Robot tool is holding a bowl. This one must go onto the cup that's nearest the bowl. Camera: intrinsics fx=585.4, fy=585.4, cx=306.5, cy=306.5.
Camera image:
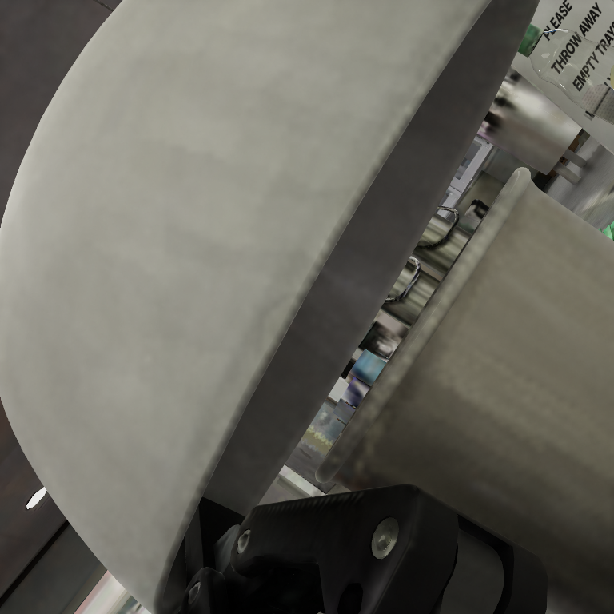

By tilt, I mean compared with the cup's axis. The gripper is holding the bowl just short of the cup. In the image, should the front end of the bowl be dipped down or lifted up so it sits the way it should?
down
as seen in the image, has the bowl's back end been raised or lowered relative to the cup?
it's been lowered.
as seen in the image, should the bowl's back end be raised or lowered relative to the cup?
it should be raised.
